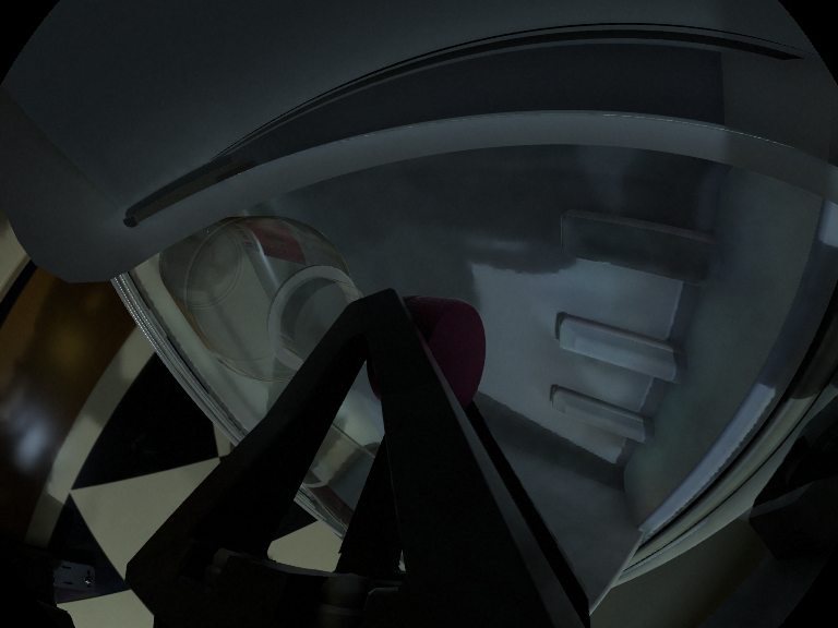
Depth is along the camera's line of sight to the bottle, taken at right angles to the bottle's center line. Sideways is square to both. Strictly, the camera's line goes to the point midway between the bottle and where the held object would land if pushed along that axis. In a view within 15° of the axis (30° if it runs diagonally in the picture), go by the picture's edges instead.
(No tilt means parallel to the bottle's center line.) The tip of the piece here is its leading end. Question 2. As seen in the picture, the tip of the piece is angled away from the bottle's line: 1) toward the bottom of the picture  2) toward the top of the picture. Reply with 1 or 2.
1
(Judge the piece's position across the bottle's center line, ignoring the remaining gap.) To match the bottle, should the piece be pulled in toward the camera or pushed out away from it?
Pulled in
